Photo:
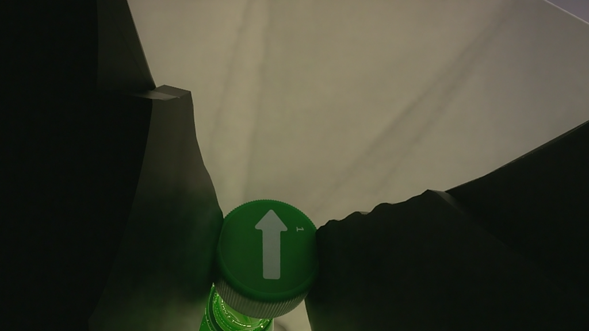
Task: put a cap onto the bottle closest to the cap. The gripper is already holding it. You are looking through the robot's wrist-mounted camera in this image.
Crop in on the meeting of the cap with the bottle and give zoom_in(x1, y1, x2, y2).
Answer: zoom_in(140, 101, 370, 331)
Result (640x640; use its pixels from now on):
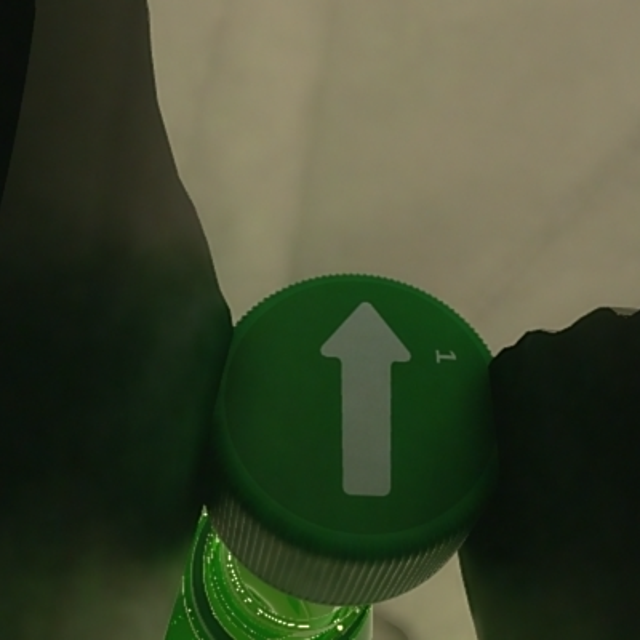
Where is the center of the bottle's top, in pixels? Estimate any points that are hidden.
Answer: (305, 539)
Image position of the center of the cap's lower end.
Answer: (346, 451)
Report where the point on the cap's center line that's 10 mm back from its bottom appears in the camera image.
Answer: (361, 405)
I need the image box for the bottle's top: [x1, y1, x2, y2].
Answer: [224, 459, 381, 630]
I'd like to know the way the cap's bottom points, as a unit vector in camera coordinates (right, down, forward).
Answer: [-0.23, 0.69, 0.68]
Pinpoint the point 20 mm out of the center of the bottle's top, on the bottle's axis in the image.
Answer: (340, 494)
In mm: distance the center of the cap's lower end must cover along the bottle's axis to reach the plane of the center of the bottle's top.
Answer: 46.1 mm
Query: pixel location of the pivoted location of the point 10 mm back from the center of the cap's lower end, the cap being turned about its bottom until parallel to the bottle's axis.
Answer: (374, 411)
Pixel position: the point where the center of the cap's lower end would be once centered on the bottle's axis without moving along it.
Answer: (402, 414)
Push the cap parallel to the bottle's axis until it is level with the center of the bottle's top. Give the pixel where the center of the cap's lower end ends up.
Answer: (261, 571)
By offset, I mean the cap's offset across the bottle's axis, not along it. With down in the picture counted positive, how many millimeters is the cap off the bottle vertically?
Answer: 5.1 mm
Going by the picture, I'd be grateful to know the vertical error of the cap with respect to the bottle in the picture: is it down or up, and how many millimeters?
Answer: Down, 5.1 mm
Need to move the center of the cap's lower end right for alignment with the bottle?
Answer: Yes
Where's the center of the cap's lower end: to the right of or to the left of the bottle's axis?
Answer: Left
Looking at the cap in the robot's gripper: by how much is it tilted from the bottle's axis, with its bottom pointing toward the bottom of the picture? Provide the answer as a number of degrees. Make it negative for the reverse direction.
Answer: 3
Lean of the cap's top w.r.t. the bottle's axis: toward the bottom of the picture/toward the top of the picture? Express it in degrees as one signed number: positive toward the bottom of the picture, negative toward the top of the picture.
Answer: -3
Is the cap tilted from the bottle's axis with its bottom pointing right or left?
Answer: Right
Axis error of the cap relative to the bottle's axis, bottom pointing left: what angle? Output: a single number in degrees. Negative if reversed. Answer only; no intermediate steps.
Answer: -7
